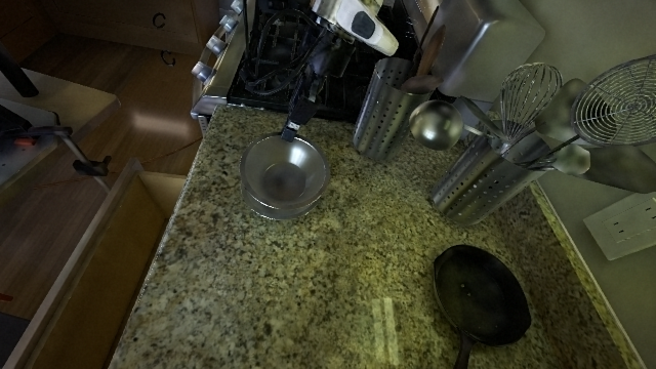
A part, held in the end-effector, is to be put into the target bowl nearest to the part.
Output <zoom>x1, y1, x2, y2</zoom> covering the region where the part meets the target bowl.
<zoom>200, 100, 330, 230</zoom>
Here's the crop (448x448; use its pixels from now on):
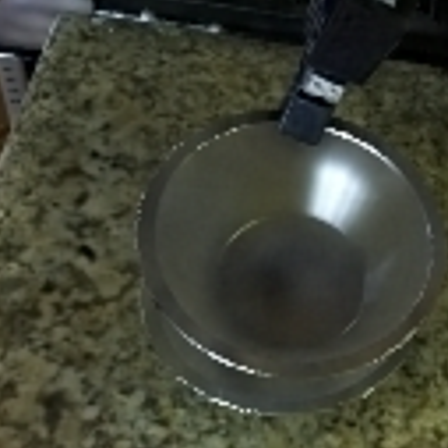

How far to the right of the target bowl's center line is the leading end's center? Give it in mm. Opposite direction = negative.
1.5

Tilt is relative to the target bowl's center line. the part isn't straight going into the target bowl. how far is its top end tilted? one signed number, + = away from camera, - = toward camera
-8.8°

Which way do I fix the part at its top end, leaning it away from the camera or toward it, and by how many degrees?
Away from the camera, 8.8°

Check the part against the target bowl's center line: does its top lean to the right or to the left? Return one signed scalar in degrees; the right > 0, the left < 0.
2.4

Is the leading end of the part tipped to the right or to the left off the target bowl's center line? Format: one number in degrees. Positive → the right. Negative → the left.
-2.4
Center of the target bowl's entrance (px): x=285, y=290
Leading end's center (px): x=289, y=282
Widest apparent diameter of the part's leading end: 152 px
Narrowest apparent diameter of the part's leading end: 133 px
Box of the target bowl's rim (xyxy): [155, 195, 408, 400]
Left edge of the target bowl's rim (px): x=155, y=280
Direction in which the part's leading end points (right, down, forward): [-0.22, 0.45, 0.86]
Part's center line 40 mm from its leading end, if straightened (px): x=293, y=231
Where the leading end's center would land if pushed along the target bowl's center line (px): x=288, y=289
